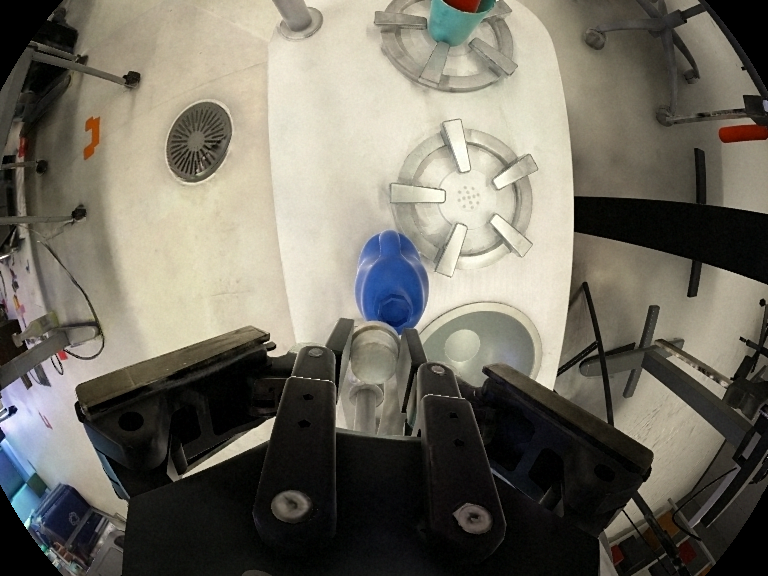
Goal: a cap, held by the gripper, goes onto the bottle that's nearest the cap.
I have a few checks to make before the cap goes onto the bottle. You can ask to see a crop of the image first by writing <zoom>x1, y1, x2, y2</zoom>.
<zoom>330, 280, 440, 390</zoom>
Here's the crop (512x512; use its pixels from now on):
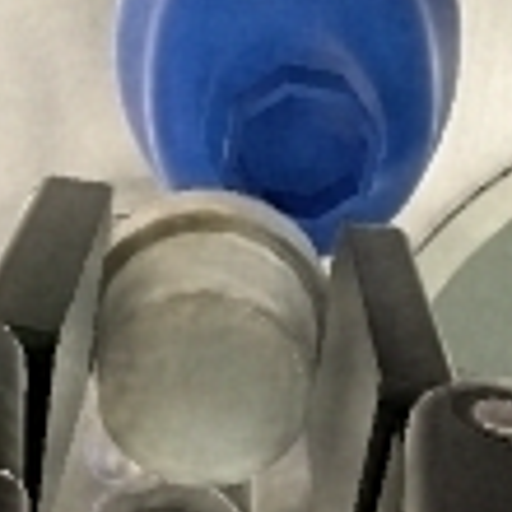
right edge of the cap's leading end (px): [329, 298]
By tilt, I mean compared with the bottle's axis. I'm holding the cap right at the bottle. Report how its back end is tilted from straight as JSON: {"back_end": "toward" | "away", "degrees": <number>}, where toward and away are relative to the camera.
{"back_end": "toward", "degrees": 8}
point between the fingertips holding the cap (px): [210, 294]
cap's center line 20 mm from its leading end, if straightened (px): [204, 404]
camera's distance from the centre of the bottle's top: 17.0 cm
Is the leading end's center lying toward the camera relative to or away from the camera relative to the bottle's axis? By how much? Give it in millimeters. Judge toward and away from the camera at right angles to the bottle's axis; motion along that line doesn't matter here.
away, 3.3 mm
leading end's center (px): [208, 303]
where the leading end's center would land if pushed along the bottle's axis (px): [212, 187]
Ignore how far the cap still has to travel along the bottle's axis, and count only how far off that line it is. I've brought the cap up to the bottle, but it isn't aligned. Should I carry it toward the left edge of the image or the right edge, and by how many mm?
The right edge, 11.3 mm
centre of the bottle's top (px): [302, 159]
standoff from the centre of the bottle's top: 31.3 mm
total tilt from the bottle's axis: 8°
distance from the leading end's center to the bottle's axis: 11.7 mm
